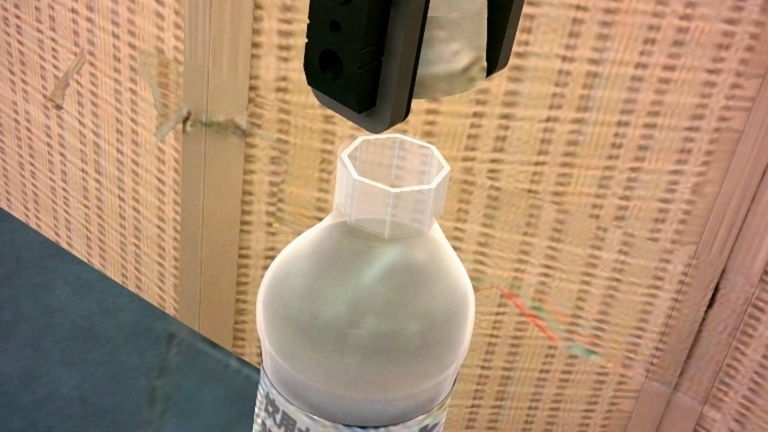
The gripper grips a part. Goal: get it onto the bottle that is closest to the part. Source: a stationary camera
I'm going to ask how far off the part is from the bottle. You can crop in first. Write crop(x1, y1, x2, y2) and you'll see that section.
crop(280, 0, 580, 300)
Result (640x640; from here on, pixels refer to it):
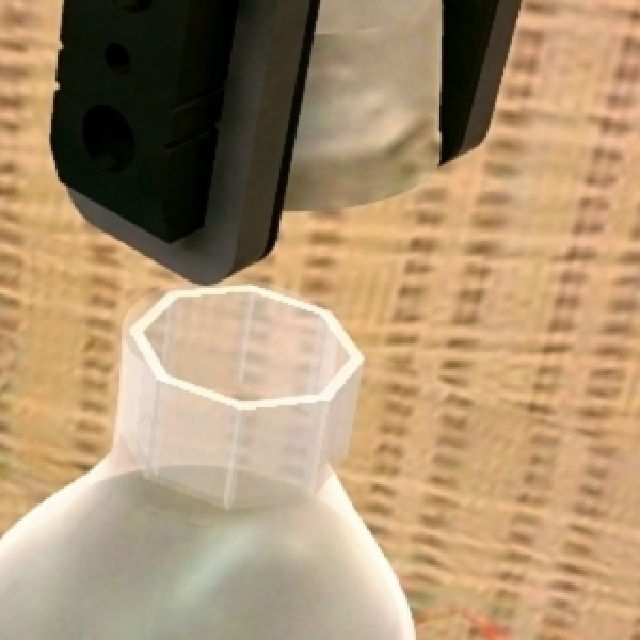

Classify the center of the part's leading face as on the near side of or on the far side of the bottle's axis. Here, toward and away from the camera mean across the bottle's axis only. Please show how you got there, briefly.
Lower end at (286, 152), bottle at (246, 344)
Gap along the axis ≈ 24.8 mm
Pushed straight on, it lands at (256, 355)
Its miss has a component of 9.6 px to the near side
Scale that way ≈ 4.78 px/mm
Offset = 9.6 / 4.78 = 2.0 mm
Final answer: Near side

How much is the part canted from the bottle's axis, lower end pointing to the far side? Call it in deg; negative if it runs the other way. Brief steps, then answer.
If it were straight, the part would be seen about 64° from end-on
It's seen about 69° from end-on
Its top leans 69 - 64 = 5° to the far side, so its lower end points to the near side
Final answer: -5

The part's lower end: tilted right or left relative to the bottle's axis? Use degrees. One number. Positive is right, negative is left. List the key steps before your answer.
Lower end at (286, 152)
10 mm back along its center line: (287, 58)
If it were straight, that would be at (299, 63)
The difference has a component of 12.5 px left
At about 9.94 px/mm, that's 12.5 / 9.94 = 1.3 mm
Its top leans asin(1.3 / 10) = 7° that way, so its lower end points right
Final answer: 7
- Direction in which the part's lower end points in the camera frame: [0.00, 0.87, 0.49]
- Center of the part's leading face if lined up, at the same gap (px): (275, 142)
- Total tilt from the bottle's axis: 9 degrees
